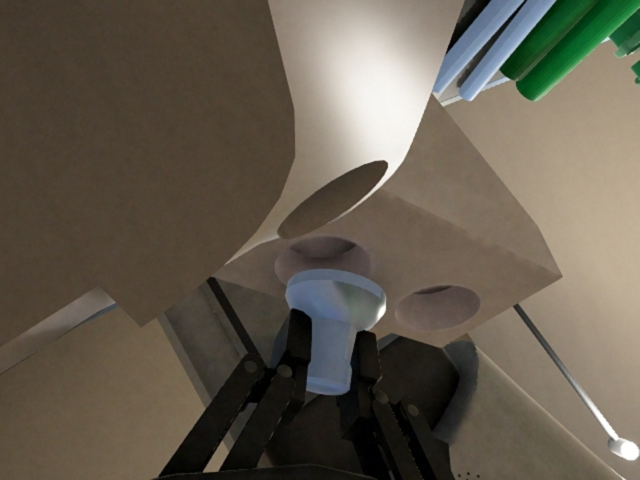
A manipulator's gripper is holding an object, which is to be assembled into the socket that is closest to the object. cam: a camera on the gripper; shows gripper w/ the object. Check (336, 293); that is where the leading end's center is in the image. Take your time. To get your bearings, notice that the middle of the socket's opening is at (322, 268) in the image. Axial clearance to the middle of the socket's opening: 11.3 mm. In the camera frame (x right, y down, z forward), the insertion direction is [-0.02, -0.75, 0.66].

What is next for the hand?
Swing the object's rear end 10.7° right and 8.4° closer to the camera, pivoting on its leading end. Move the object 4 mm left. Then slide it straight in.
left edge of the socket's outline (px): (274, 270)
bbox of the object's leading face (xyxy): [287, 268, 385, 314]
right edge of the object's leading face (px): (386, 300)
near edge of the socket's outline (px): (321, 236)
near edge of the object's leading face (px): (334, 269)
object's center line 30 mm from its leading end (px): (322, 378)
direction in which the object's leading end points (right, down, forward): [0.16, -0.83, 0.53]
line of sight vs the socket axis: 52.6°
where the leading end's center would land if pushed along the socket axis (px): (334, 268)
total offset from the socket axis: 4 mm
